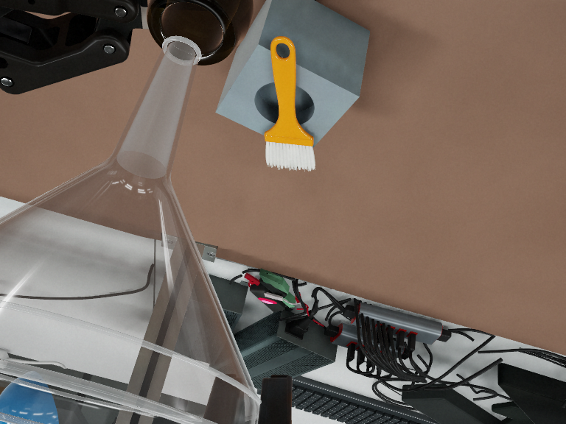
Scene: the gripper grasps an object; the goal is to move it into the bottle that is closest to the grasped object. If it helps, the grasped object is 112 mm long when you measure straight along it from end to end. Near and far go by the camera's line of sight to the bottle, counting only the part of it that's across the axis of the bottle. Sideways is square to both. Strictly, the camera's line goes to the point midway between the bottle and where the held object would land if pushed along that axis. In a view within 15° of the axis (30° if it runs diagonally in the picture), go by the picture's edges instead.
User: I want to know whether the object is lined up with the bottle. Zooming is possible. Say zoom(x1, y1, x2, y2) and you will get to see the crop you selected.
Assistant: zoom(30, 0, 260, 230)
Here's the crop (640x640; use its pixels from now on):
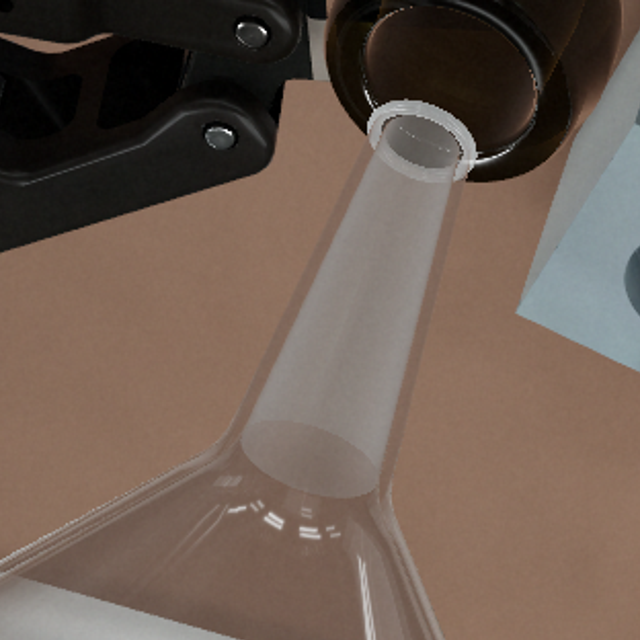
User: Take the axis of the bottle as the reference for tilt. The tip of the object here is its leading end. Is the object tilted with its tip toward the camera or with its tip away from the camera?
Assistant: It's tilted 7° with its tip toward the camera.
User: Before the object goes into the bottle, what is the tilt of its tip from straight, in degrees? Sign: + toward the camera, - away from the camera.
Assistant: +7°
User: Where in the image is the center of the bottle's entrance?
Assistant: (447, 86)
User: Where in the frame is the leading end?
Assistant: (424, 136)
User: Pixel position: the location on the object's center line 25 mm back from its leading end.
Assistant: (359, 317)
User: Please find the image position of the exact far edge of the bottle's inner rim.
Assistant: (423, 146)
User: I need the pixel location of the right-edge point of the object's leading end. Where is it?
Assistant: (476, 159)
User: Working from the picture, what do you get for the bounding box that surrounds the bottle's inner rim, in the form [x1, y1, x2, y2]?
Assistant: [359, 9, 535, 157]
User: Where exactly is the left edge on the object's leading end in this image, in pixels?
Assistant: (370, 113)
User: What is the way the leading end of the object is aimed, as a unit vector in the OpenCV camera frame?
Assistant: [0.20, -0.87, 0.46]
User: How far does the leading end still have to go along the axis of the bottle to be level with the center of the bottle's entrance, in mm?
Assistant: 5.5 mm
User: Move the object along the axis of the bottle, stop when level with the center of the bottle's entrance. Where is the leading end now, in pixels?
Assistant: (437, 104)
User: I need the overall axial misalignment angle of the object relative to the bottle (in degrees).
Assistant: 7
